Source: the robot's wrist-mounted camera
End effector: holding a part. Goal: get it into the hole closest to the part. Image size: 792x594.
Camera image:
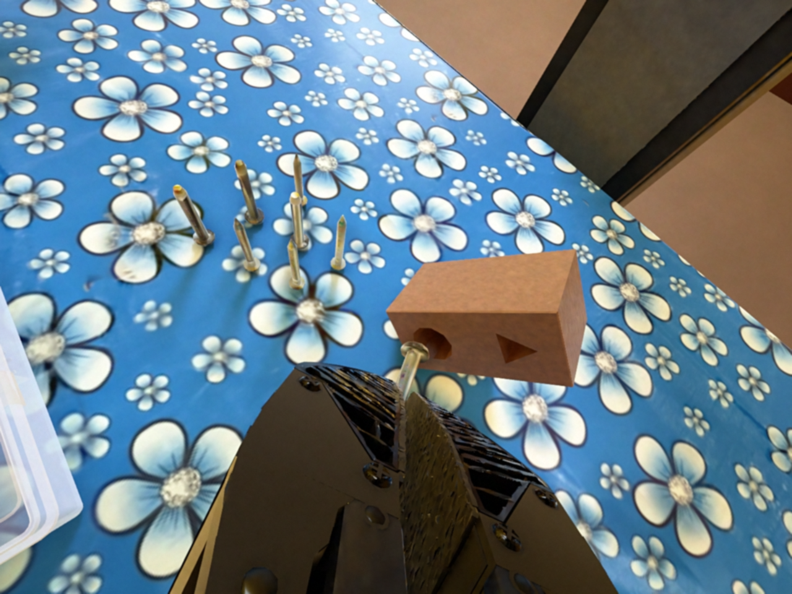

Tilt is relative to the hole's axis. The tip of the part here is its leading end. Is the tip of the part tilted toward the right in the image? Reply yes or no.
no
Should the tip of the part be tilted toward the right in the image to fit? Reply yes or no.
yes
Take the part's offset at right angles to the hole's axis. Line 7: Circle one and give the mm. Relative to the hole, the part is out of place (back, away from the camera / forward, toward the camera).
Back, away from the camera, 6.0 mm
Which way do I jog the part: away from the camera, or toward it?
toward
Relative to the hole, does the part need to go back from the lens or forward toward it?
Forward toward the lens, 6.0 mm.
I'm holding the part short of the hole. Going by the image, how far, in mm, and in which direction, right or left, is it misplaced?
4.3 mm, left
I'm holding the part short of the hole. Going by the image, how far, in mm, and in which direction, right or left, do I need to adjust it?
4.3 mm, right
